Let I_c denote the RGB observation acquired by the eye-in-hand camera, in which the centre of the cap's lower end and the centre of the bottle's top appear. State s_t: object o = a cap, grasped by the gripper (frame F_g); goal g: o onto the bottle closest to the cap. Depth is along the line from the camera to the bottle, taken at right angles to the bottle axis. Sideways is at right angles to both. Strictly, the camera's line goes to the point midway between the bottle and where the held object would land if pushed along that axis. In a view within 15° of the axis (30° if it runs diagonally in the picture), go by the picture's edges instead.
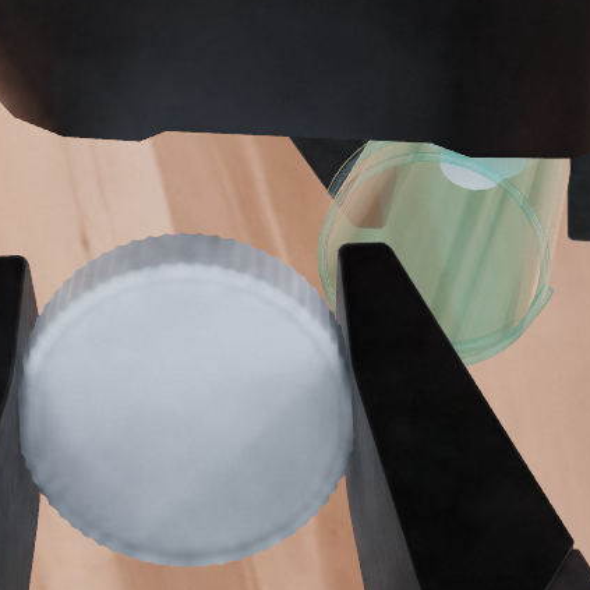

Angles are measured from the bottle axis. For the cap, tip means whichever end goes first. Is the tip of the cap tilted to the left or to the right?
The tip is tilted to the left.
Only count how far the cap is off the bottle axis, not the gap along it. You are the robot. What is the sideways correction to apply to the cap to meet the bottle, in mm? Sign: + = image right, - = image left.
+14.5 mm
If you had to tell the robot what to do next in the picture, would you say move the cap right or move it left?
I'd say move it right.
